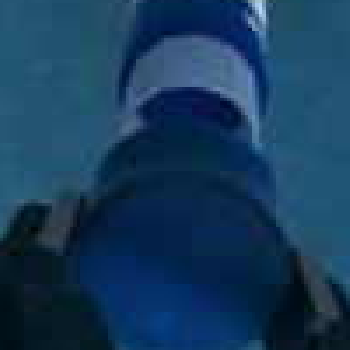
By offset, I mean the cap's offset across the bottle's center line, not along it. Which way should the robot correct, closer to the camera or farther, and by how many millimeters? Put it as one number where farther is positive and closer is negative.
+3.1 mm

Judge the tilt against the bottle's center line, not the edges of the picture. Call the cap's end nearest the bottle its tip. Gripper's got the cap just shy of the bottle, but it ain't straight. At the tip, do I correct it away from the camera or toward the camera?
Toward

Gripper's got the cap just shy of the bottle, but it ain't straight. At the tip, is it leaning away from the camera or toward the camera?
Away

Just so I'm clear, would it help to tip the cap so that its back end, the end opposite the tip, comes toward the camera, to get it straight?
No
